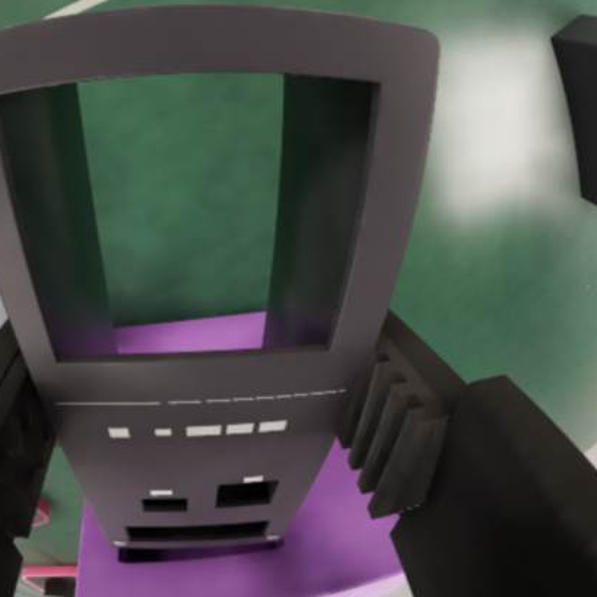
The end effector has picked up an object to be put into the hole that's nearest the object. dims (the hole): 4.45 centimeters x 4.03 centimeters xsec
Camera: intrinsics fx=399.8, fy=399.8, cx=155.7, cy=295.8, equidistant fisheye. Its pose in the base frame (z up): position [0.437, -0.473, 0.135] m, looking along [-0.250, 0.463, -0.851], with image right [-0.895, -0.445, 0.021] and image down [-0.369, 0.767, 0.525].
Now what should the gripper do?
Swing the object's rear end 3.0 degrees left and 4.5 degrees farther from the camera, pivoting on its leading end. Turn it 2.4 degrees counterclockwise, as seen from its rear end. Move the object 1 mm closer to the camera. Then guide it straight in.

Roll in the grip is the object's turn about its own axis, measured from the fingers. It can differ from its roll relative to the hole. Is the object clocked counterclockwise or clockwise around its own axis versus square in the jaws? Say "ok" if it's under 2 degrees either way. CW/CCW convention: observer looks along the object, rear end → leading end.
ok

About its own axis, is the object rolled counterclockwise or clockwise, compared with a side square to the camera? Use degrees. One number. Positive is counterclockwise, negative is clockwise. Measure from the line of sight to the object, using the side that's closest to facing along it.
2.7

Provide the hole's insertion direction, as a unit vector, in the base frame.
[-0.55, 0.84, 0.00]

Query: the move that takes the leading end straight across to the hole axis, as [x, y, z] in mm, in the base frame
[0.0, 0.0, 0.5]

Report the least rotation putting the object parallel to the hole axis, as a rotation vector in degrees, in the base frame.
[4, 2, 3]
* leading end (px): (193, 470)
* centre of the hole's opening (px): (195, 483)
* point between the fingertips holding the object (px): (192, 320)
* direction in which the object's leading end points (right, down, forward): [0.07, 0.80, 0.59]
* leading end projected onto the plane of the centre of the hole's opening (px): (194, 482)
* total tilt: 5.4 degrees
